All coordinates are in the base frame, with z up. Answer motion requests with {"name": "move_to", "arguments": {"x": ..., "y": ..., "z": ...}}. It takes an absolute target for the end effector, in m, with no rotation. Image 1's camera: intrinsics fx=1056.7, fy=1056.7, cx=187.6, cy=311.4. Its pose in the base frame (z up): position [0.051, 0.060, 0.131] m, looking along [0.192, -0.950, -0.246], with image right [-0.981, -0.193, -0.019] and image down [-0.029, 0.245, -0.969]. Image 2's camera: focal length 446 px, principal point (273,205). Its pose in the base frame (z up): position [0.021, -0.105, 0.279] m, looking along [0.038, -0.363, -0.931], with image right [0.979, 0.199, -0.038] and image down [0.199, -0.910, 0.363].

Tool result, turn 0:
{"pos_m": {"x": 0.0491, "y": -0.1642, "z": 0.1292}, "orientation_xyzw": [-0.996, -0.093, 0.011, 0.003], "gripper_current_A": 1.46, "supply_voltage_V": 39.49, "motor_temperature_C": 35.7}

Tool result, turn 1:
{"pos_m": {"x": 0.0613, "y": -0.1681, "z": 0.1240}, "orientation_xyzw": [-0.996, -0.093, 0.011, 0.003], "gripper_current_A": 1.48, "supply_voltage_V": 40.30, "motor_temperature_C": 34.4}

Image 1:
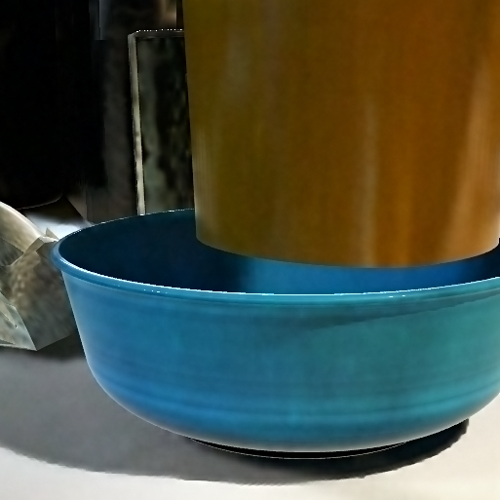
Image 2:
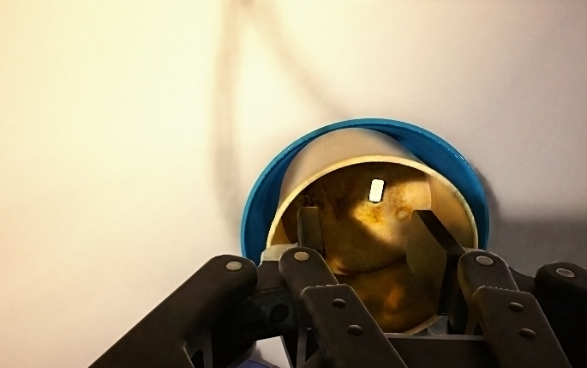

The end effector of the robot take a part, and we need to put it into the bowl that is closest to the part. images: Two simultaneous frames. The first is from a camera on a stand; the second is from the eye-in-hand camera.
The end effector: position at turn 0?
{"x": 0.0491, "y": -0.1642, "z": 0.1292}
